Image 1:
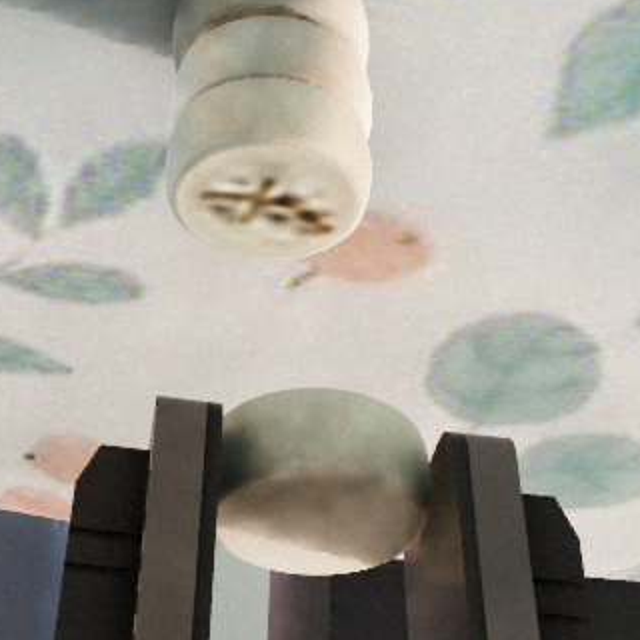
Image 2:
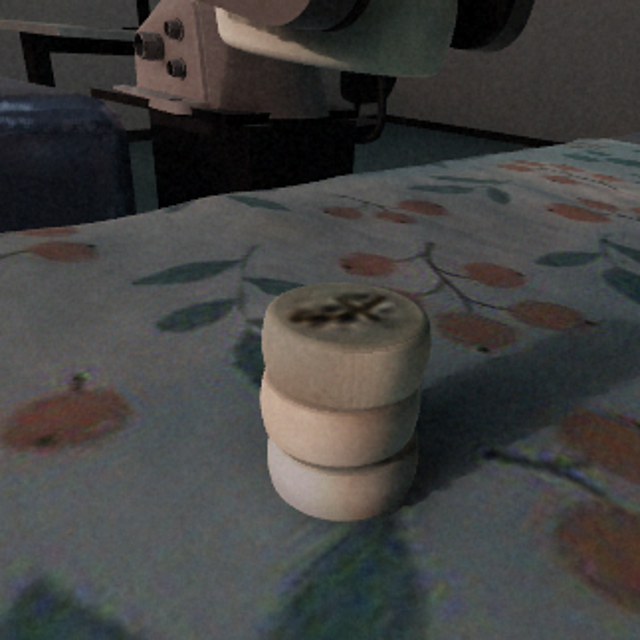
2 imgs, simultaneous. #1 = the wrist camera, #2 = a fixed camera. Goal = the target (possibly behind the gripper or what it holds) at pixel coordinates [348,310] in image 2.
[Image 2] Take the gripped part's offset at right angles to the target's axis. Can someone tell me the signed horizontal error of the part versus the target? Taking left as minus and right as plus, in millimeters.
-3.6 mm

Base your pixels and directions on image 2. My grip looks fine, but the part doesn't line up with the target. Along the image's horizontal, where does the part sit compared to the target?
To the left of it.

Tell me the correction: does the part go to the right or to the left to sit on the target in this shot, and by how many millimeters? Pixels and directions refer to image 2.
To the right, 3.6 millimeters

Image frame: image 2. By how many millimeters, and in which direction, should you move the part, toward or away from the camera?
5.7 mm away from the camera

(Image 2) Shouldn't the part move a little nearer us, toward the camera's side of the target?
No

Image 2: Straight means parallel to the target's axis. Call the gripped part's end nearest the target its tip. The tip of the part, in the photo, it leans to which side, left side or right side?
left

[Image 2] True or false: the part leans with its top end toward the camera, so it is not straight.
True

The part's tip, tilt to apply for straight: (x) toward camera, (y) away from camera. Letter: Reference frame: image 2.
x

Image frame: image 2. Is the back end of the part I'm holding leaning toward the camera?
Yes.
